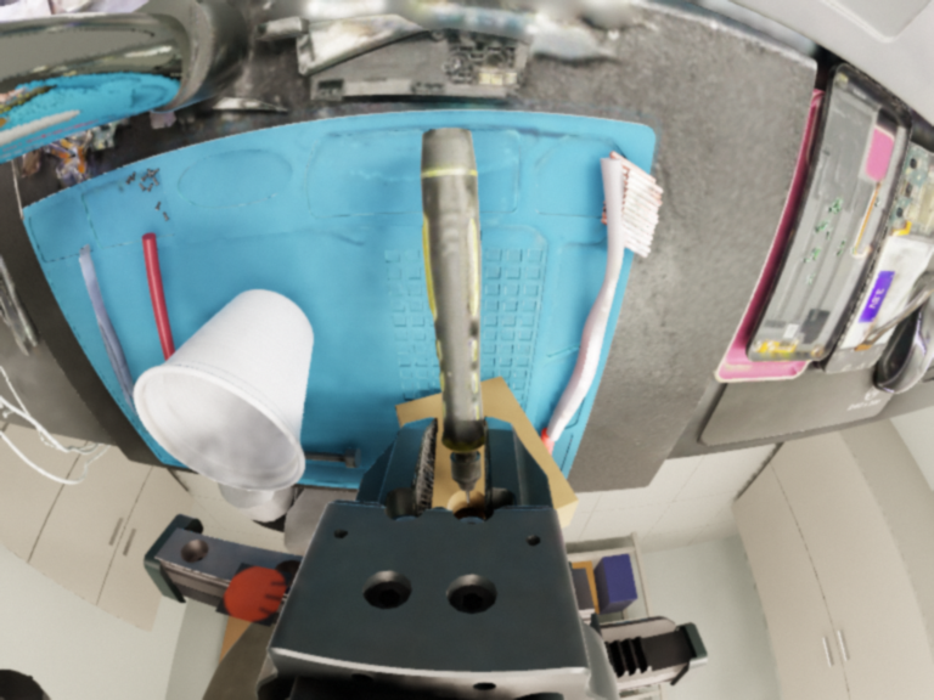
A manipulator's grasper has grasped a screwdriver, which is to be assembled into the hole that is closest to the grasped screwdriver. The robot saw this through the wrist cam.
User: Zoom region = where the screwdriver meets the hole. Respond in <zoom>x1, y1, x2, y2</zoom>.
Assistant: <zoom>380, 400, 560, 580</zoom>
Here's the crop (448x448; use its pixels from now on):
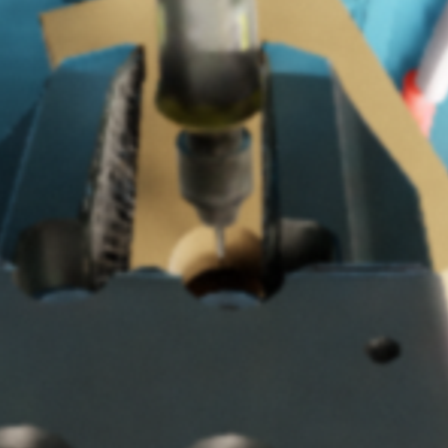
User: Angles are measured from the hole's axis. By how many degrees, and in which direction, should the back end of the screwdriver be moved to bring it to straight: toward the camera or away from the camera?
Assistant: 22°, toward the camera
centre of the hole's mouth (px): (220, 266)
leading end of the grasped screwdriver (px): (221, 256)
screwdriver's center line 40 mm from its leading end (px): (205, 15)
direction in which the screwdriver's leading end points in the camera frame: [0.05, 0.95, 0.31]
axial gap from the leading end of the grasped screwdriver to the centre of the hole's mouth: 3.6 mm
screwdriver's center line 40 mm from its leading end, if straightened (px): (213, 94)
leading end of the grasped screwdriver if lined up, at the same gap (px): (220, 255)
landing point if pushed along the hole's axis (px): (221, 267)
